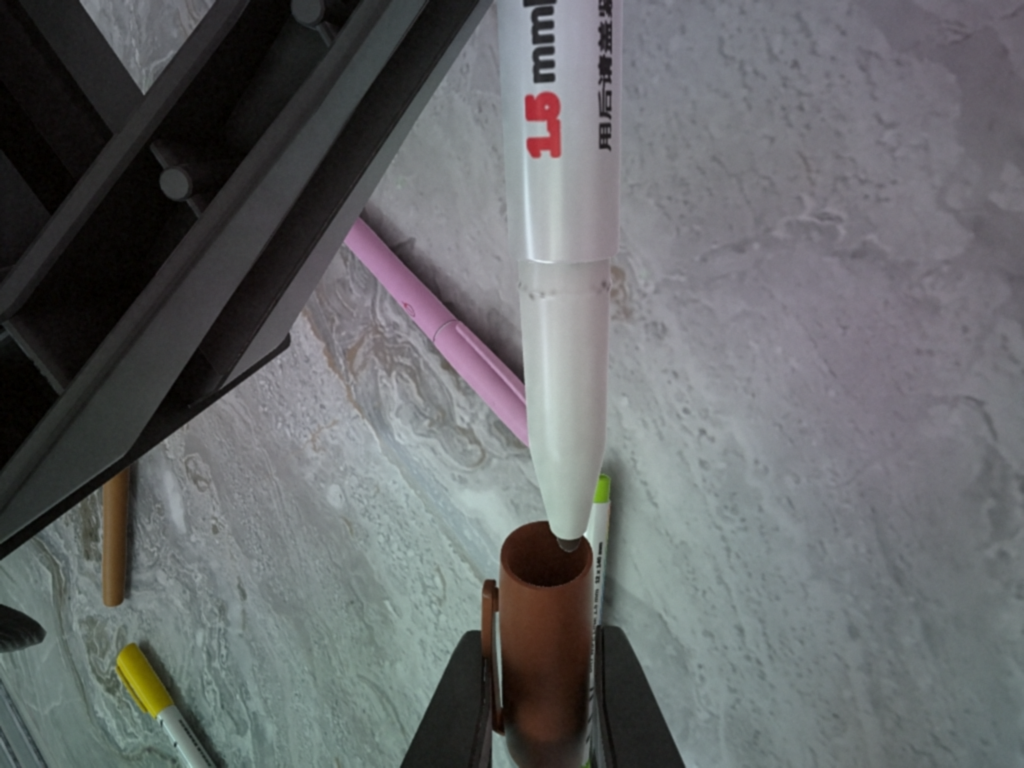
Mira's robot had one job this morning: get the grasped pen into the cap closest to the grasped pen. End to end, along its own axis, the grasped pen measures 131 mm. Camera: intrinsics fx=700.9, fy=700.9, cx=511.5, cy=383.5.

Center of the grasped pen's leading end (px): (569, 549)
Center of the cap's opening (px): (546, 553)
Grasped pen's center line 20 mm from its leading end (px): (565, 372)
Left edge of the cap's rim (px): (505, 551)
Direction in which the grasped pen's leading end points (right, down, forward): [0.05, 0.94, 0.34]
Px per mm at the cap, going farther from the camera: 6.6
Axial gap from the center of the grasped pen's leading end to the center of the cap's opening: 5 mm
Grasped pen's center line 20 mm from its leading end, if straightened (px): (574, 396)
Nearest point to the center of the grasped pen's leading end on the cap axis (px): (546, 523)
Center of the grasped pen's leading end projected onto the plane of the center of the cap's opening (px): (568, 580)

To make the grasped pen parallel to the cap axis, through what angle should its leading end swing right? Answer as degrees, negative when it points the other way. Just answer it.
-2

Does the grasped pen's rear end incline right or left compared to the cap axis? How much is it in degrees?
2° left

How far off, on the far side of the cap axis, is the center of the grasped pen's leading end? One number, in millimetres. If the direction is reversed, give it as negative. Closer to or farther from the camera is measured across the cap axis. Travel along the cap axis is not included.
-4

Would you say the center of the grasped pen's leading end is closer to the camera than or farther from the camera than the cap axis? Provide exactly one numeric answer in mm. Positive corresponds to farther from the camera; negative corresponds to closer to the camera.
-4

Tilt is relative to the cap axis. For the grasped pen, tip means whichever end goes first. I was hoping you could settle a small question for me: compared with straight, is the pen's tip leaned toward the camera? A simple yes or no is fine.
Yes

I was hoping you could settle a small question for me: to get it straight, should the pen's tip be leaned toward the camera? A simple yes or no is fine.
No
